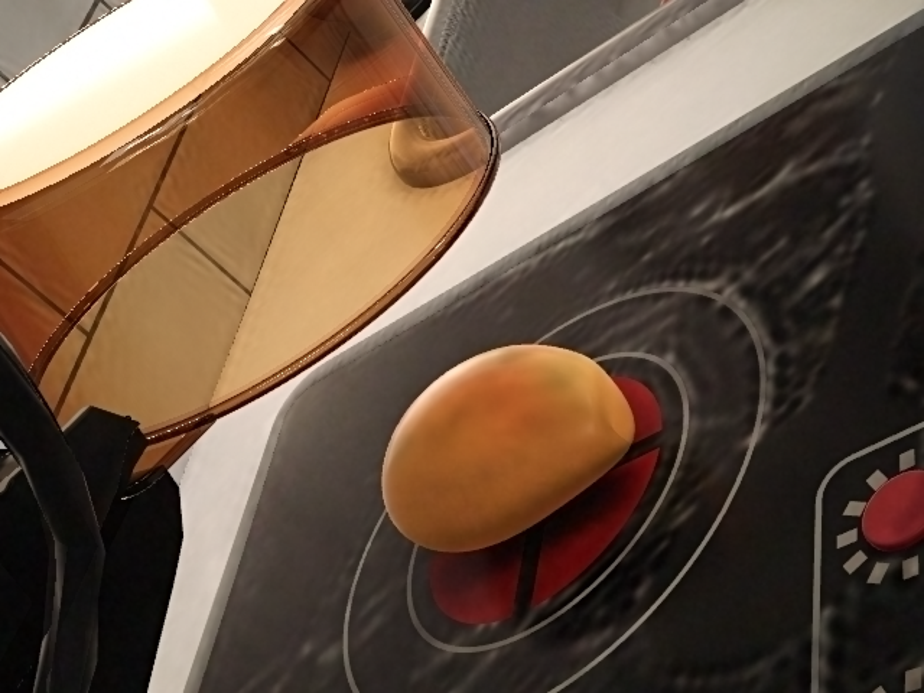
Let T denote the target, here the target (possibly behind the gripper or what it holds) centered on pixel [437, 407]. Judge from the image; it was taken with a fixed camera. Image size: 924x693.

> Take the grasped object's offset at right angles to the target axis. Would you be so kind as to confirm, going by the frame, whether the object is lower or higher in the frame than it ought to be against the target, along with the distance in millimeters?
Lower, 3.0 mm
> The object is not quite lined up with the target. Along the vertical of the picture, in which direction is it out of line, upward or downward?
Downward
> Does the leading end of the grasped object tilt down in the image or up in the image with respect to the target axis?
Down
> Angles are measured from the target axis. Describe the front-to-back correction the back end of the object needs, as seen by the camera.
Leaning away from the camera
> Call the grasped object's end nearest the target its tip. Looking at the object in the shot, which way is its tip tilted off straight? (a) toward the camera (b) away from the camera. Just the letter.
b
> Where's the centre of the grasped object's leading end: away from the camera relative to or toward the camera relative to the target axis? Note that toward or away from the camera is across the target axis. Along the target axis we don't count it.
Away
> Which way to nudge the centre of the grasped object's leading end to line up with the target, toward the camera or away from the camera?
Toward
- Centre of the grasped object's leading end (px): [258, 272]
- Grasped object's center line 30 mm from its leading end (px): [148, 111]
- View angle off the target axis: 64.2 deg
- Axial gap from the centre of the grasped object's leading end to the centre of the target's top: 0.0373 m
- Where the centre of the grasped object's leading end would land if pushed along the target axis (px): [422, 418]
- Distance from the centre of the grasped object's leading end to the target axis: 0.0033 m
